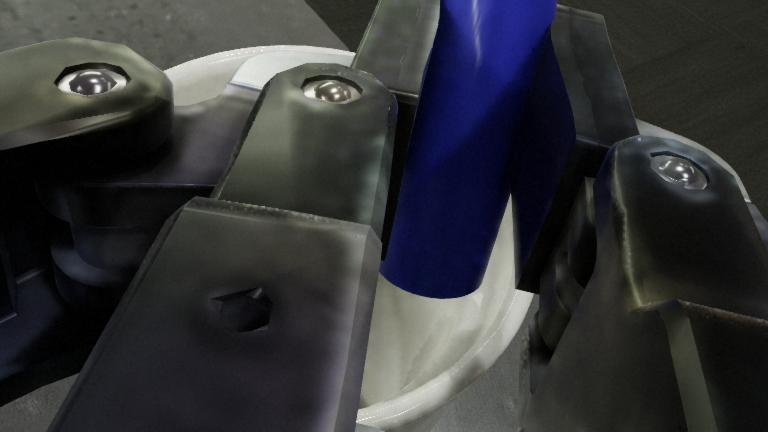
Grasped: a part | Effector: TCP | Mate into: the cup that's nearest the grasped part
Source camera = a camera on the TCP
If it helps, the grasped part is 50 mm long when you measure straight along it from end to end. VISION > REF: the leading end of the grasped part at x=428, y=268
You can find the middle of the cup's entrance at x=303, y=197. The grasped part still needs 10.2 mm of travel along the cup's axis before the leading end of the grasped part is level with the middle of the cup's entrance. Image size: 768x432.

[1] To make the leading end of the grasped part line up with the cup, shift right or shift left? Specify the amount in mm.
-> left, 23.1 mm

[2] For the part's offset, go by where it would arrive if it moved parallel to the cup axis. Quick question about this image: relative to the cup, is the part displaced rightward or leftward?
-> It's displaced rightward.

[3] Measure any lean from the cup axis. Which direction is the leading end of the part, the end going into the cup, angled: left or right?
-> left

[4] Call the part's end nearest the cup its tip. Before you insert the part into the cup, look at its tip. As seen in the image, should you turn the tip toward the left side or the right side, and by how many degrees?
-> The right side, 2 degrees

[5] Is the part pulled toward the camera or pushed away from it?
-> pulled

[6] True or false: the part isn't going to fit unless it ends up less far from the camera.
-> False

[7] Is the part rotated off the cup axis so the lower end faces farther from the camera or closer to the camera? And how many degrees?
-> closer, 25 deg

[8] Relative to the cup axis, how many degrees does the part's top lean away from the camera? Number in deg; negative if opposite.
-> 25

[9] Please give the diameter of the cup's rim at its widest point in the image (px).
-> 465 px

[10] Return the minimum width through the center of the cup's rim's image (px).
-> 364 px

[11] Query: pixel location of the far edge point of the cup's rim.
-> x=338, y=55

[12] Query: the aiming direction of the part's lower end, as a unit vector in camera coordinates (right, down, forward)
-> [-0.20, 0.88, 0.44]

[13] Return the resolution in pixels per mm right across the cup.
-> 5.4

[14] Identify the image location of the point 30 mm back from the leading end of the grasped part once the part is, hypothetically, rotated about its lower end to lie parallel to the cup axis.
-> x=471, y=134

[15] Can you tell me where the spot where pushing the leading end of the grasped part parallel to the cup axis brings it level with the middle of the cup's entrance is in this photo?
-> x=418, y=301
